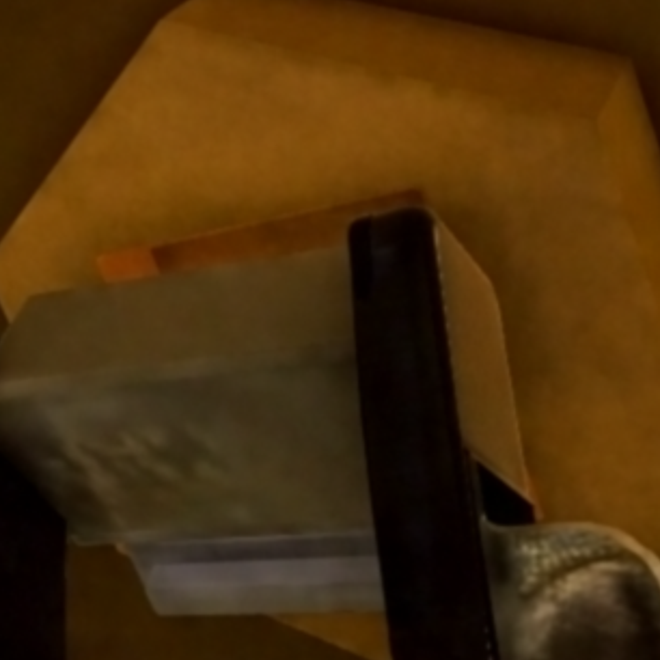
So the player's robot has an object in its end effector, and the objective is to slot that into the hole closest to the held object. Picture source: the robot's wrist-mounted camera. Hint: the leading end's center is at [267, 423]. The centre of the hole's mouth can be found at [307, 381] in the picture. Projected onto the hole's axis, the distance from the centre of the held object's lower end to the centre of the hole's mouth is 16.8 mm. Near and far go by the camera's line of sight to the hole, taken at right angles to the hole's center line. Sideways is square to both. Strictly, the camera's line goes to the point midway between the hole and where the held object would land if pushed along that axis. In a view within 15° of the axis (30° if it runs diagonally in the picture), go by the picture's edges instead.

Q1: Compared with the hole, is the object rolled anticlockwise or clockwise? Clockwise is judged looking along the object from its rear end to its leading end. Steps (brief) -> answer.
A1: Across its leading end, its midline runs from [93, 440] to [468, 405]
Matched to the hole, that would run from [101, 455] to [461, 386]
So it's rolled about 6° clockwise
Answer: clockwise
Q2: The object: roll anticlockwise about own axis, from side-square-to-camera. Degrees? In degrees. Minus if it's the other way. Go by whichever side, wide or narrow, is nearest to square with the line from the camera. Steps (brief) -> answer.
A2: Across its leading end, its midline runs from [93, 440] to [468, 405]
Square to the camera, that would run from [82, 361] to [463, 490]
So it's rolled about 31° anticlockwise
Answer: 31
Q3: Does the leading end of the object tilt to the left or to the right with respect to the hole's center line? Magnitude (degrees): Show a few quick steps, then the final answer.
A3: Leading end at [267, 423]
10 mm back along its center line: [247, 485]
If it were straight, that would be at [230, 475]
The difference has a component of 19.2 px to the right
At about 9.93 px/mm, that's 19.2 / 9.93 = 1.9 mm
Its rear end leans asin(1.9 / 10) = 11° that way, so its leading end points to the left
Answer: left, 11 deg
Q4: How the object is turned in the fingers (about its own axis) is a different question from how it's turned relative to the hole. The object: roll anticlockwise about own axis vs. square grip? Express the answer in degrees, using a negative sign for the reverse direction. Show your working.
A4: Across its leading end, its midline runs from [93, 440] to [468, 405]
Square in the fingers, that would run from [100, 454] to [462, 388]
So it's rolled about 6° clockwise
Answer: -6
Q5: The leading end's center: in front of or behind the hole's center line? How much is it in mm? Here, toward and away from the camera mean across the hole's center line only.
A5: in front, 5.4 mm
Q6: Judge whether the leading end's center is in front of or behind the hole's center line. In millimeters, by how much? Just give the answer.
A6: in front, 5.4 mm
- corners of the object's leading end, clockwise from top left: [25, 292], [416, 230], [514, 558], [153, 571]
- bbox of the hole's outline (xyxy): [94, 183, 545, 536]
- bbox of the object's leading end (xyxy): [25, 230, 514, 571]
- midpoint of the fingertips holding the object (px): [182, 293]
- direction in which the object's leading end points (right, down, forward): [0.33, -0.53, 0.78]
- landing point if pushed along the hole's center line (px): [321, 347]
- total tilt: 11 deg
